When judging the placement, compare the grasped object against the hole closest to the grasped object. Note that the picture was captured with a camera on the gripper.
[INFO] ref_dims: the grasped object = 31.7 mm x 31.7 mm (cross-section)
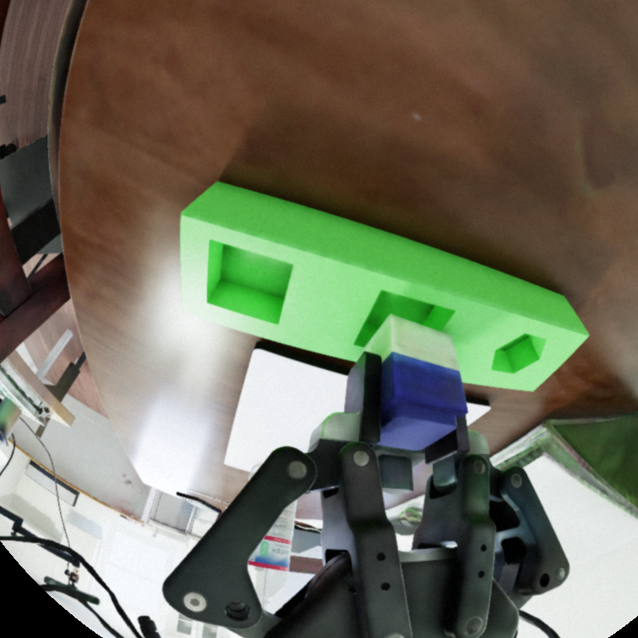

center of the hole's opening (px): (402, 328)
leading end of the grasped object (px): (403, 346)
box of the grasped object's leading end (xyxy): [356, 313, 452, 373]
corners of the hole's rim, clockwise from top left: (381, 289), (455, 310), (419, 359), (353, 344)
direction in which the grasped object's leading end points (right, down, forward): [0.04, -0.58, 0.81]
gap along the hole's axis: 0.003 m
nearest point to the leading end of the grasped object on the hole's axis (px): (403, 333)
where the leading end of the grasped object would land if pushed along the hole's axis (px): (402, 341)
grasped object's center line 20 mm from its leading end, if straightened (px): (407, 382)
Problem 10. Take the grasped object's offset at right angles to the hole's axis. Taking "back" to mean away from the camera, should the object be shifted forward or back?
forward
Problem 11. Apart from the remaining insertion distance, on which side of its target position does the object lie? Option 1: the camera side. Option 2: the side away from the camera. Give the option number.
2
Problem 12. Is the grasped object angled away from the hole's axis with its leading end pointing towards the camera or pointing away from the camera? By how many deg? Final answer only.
towards, 1°
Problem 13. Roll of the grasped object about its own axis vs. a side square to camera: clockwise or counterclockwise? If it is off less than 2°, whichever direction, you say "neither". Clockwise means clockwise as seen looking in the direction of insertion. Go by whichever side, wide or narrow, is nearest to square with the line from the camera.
clockwise
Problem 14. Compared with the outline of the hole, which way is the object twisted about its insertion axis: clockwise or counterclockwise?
It's twisted clockwise.
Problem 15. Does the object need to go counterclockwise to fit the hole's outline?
Yes
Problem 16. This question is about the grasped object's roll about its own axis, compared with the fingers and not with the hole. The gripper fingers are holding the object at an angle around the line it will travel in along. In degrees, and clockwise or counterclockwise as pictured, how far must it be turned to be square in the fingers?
3 degrees, counterclockwise
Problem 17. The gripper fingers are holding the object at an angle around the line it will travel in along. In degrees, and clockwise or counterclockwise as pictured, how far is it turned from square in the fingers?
3 degrees, clockwise
